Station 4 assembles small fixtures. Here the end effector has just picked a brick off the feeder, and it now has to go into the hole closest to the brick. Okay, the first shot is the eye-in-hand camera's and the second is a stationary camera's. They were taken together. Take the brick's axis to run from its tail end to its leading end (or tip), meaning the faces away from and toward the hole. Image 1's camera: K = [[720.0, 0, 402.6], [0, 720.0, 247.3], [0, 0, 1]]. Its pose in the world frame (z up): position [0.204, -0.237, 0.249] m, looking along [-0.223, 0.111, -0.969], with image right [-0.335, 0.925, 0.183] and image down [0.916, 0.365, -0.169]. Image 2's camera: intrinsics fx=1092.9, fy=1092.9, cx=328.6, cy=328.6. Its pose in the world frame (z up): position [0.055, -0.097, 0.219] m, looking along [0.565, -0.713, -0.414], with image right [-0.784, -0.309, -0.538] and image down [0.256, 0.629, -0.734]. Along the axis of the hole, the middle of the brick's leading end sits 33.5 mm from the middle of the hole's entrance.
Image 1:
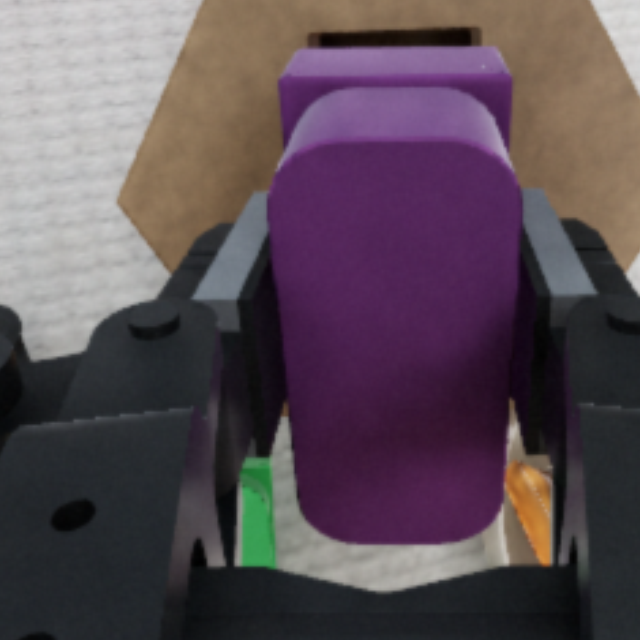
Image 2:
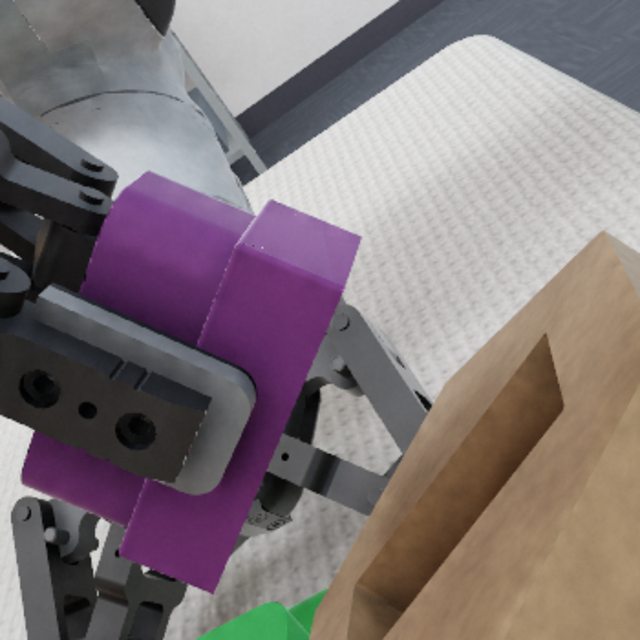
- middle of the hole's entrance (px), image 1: (399, 193)
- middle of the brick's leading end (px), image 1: (399, 234)
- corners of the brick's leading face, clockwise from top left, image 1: (294, 48), (498, 46), (483, 382), (321, 383)
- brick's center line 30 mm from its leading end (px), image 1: (398, 331)
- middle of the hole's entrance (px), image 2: (444, 509)
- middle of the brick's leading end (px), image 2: (288, 413)
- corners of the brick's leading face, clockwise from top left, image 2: (362, 235), (344, 288), (212, 597), (245, 509)
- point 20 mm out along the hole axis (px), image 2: (352, 452)
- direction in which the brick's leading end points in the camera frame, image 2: [0.92, 0.39, 0.03]
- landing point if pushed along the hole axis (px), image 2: (445, 509)
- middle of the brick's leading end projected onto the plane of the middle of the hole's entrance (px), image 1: (400, 192)
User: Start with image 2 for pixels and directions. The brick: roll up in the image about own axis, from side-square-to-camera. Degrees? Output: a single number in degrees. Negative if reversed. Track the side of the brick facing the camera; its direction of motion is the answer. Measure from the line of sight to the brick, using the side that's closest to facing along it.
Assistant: -27
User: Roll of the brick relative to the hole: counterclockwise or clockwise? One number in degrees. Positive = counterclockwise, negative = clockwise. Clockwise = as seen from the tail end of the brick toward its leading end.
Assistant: -1
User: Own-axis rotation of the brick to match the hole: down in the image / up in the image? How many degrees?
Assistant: up, 1°
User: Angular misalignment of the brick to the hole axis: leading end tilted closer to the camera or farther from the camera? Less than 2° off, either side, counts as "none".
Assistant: closer
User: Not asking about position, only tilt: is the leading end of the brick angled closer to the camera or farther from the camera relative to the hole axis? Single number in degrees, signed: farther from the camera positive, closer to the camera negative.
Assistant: -5
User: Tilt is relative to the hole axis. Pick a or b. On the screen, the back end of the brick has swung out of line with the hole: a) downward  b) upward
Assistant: a
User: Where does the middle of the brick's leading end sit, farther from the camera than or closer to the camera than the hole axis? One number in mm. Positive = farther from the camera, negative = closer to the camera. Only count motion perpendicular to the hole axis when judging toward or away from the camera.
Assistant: -0.1
